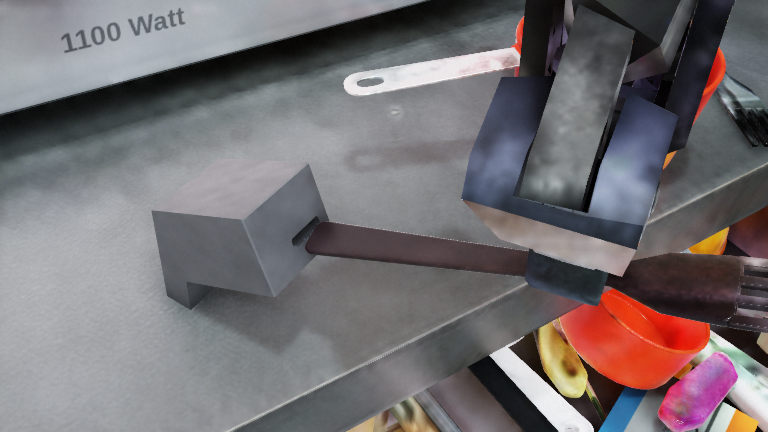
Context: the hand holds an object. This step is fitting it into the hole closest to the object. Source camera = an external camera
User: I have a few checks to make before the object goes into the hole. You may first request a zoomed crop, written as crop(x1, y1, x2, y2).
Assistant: crop(270, 120, 470, 320)
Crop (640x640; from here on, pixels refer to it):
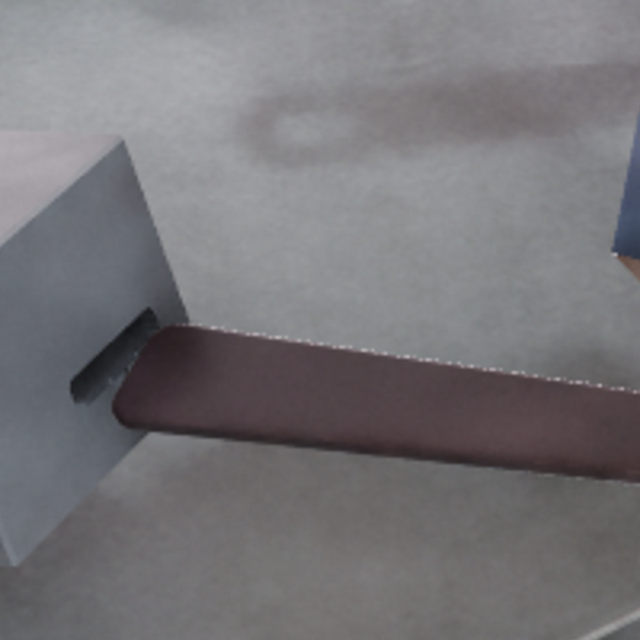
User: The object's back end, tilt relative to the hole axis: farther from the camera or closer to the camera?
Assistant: farther
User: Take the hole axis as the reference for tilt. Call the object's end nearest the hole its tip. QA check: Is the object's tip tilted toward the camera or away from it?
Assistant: The tip is tilted 7° toward the camera.
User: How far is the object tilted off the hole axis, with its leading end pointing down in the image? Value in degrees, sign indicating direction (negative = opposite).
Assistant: -1
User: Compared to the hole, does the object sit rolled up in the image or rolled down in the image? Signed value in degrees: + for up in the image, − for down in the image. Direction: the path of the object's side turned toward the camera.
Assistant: -12
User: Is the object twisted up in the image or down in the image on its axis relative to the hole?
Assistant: down
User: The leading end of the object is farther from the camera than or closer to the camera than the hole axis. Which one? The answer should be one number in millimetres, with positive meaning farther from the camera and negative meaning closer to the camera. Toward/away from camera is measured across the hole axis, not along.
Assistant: -1.4
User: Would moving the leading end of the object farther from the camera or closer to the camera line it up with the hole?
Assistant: farther
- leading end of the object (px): [132, 373]
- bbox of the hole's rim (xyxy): [66, 303, 162, 415]
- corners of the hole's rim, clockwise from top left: [66, 383], [151, 303], [162, 334], [79, 415]
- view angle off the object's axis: 57°
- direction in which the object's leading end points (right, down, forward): [-0.88, -0.09, 0.47]
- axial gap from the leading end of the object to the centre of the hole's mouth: 3.7 mm
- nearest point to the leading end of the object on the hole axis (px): [142, 361]
